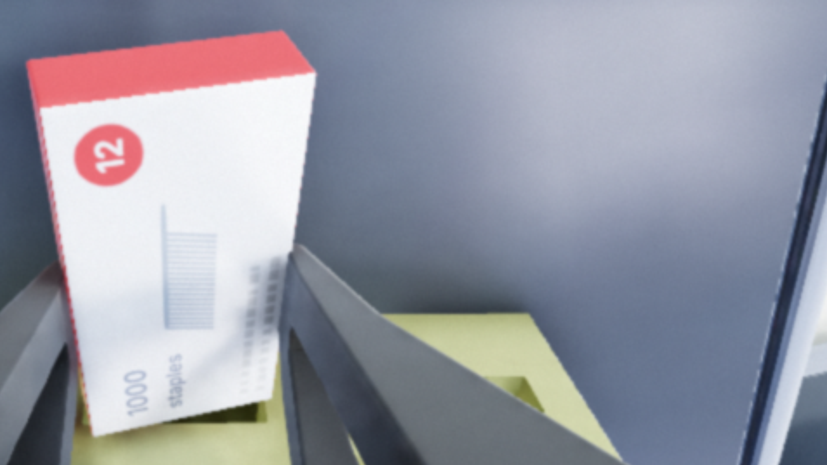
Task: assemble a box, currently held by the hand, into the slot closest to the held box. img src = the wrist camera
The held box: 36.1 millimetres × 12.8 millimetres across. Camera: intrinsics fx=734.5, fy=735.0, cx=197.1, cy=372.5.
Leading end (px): [176, 393]
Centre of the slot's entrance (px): [175, 400]
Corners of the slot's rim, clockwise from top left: [87, 379], [261, 378], [267, 422], [81, 424]
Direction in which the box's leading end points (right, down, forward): [-0.01, 0.66, 0.75]
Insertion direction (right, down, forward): [-0.02, 0.76, 0.65]
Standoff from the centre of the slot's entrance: 3.6 mm
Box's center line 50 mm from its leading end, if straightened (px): [175, 155]
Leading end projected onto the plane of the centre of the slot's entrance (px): [176, 407]

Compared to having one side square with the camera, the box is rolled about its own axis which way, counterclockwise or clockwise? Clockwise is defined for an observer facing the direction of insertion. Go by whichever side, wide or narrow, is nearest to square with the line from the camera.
Counterclockwise

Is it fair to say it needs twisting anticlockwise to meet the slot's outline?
No

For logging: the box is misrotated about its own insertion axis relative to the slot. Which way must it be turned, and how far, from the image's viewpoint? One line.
clockwise 14 degrees

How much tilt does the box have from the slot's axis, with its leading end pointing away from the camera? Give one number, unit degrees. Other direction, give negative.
8

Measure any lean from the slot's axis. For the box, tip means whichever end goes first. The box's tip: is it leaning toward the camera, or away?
away

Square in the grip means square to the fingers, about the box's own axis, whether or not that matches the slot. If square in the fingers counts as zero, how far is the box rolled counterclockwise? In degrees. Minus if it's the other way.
14

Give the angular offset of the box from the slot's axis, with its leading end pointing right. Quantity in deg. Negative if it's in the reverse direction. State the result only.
1

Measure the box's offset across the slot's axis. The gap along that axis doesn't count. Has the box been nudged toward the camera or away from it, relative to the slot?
Toward it
